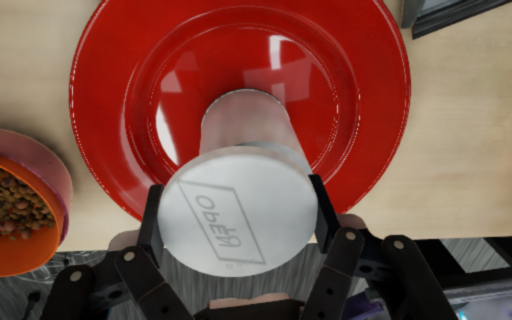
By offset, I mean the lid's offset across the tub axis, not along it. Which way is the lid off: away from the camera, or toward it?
toward
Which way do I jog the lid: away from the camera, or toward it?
away
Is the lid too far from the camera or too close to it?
Too close to the camera, by 12 mm.
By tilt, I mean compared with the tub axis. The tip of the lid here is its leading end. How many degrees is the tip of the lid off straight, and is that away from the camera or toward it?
1.7°, away from the camera
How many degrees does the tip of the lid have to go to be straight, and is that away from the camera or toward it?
1.7°, toward the camera
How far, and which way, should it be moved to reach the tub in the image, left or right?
10 mm right
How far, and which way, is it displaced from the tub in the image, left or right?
10 mm left
